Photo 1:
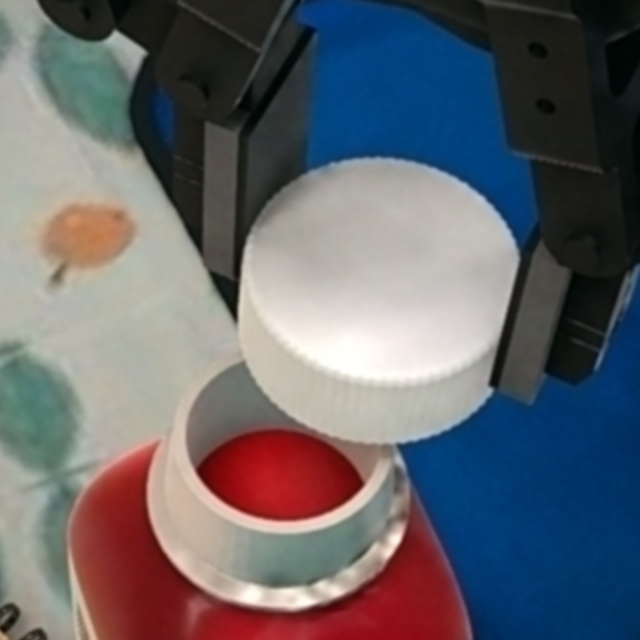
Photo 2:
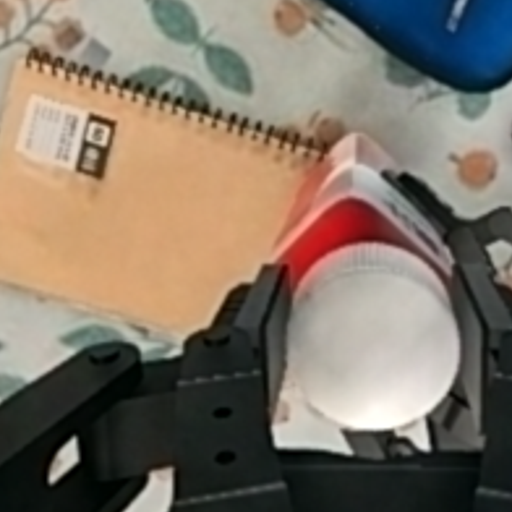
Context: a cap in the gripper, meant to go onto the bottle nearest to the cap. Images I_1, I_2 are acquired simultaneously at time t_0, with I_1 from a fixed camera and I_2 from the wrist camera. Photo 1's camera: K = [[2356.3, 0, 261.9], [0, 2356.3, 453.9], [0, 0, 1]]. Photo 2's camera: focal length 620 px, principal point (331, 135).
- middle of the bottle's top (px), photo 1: (283, 435)
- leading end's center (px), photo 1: (374, 329)
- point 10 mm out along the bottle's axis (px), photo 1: (286, 400)
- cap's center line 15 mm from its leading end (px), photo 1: (382, 270)
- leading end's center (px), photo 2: (371, 319)
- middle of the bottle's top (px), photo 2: (351, 375)
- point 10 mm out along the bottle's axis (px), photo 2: (350, 397)
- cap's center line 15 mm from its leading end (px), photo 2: (371, 348)
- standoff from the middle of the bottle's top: 6 mm
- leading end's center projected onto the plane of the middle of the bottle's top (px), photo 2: (370, 308)
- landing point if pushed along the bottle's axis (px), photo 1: (371, 351)
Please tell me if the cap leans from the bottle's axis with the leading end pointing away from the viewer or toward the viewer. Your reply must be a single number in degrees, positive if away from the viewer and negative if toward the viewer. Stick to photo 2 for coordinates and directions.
1.1
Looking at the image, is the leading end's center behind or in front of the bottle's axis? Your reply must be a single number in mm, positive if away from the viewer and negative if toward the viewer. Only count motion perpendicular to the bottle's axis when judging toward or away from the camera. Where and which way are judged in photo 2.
-19
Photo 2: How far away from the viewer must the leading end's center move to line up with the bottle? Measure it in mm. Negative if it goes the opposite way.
19
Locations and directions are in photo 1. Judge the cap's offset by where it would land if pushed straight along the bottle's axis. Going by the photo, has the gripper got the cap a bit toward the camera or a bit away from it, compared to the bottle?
A bit away from the camera, 16 mm.
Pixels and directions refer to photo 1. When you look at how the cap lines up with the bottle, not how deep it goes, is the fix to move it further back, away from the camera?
No
